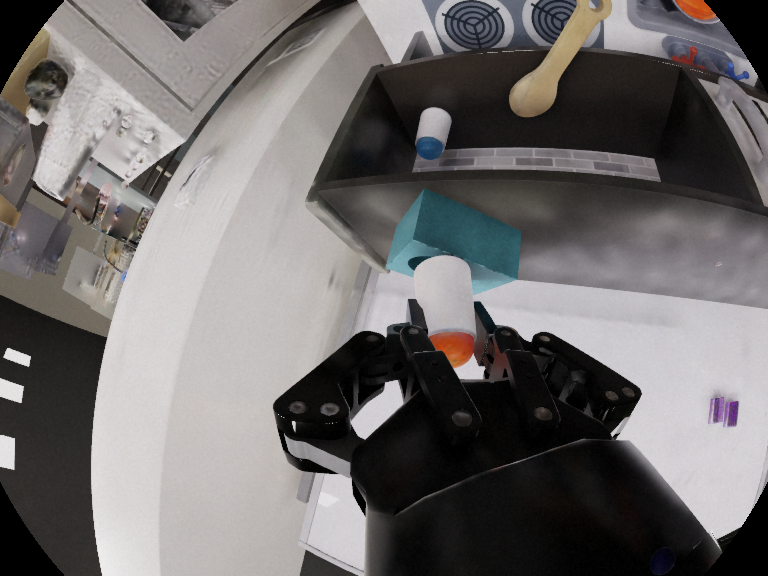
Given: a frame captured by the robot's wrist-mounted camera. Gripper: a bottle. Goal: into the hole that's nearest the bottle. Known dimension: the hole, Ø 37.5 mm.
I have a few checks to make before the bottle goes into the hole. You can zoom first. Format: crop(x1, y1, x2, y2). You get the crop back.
crop(330, 190, 540, 400)
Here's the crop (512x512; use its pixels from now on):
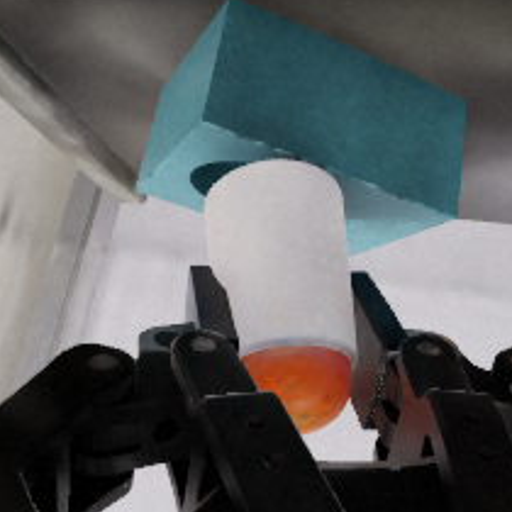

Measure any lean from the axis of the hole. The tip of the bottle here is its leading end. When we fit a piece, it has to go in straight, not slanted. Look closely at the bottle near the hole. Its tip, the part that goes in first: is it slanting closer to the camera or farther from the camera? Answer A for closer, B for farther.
B

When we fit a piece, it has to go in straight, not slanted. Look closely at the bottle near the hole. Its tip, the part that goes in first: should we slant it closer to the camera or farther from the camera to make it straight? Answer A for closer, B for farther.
A

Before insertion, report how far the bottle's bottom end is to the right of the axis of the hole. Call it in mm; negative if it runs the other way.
+4.2

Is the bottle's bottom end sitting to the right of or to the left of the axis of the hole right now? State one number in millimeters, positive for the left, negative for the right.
-4.2

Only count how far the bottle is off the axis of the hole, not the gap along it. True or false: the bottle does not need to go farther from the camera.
False

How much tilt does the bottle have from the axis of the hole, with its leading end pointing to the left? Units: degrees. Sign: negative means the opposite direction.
+13.5

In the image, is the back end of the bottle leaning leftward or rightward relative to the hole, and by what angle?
Rightward, 13.5°

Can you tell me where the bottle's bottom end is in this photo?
[272, 200]

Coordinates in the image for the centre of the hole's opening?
[257, 192]

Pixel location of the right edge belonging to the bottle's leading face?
[339, 201]

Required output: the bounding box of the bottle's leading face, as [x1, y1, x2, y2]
[204, 156, 341, 238]

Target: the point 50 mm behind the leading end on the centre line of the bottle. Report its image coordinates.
[289, 390]

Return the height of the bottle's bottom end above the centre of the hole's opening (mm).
5.9 mm

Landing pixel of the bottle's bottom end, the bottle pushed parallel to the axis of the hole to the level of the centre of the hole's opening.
[277, 179]

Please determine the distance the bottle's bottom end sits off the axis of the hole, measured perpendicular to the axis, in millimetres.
12.3 mm
